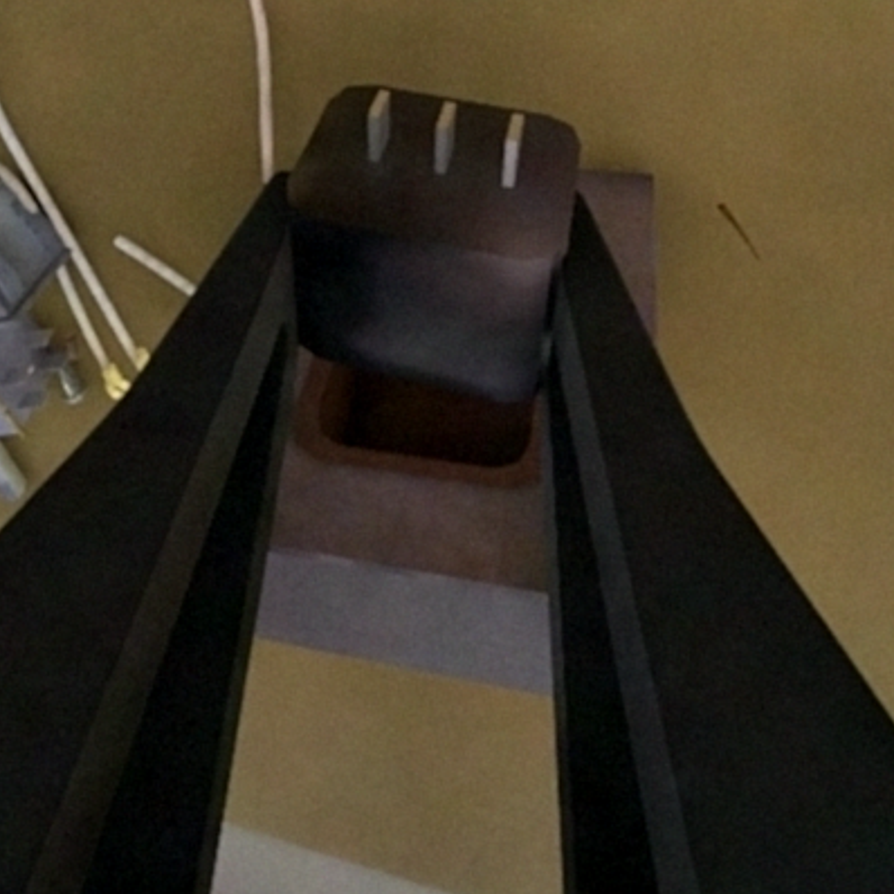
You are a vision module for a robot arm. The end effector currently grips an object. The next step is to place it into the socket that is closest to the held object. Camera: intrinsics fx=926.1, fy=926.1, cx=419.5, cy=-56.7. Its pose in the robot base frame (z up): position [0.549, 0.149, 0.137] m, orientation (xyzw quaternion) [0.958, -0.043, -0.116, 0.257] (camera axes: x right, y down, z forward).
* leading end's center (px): (433, 300)
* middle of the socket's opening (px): (431, 379)
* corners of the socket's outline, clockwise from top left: (351, 301), (542, 323), (527, 473), (308, 440)
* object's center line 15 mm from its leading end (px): (436, 205)
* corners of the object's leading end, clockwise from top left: (344, 210), (566, 255), (543, 412), (283, 350)
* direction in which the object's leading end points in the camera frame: [-0.02, 0.87, 0.50]
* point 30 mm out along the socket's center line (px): (414, 236)
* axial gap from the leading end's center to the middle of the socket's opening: 0.0361 m
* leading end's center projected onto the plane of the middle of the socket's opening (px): (452, 480)

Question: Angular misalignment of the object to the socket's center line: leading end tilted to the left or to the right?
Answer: left

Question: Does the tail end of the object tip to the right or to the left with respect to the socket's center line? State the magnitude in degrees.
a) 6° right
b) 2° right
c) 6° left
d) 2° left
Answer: a

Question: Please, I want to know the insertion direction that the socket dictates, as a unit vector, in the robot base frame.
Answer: [-0.07, -1.00, 0.00]

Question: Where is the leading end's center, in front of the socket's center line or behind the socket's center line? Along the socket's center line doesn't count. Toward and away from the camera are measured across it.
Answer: in front

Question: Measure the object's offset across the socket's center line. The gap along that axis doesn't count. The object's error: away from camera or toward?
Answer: Toward the camera.

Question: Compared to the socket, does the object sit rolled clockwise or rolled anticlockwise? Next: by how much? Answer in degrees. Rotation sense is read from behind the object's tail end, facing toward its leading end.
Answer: clockwise, 3°

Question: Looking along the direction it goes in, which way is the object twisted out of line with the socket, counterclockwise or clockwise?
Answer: It's twisted 3° clockwise out of line.

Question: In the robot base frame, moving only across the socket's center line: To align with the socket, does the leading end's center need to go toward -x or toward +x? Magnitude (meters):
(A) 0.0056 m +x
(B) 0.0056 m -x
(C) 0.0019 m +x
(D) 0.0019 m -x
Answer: B

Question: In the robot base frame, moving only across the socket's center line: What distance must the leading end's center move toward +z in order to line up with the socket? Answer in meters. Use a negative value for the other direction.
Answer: -0.0143

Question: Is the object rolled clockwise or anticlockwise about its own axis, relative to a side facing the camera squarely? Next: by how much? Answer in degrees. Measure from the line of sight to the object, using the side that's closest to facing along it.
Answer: clockwise, 11°

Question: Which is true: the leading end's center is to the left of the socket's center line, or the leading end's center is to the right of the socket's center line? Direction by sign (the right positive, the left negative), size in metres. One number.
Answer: 0.0014

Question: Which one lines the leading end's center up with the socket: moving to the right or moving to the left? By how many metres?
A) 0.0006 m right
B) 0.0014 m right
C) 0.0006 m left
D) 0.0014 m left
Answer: D

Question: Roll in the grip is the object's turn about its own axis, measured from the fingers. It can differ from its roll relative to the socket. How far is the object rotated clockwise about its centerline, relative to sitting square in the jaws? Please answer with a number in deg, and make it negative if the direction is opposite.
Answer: 11

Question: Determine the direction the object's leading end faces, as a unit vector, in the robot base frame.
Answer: [-0.16, -0.99, 0.02]
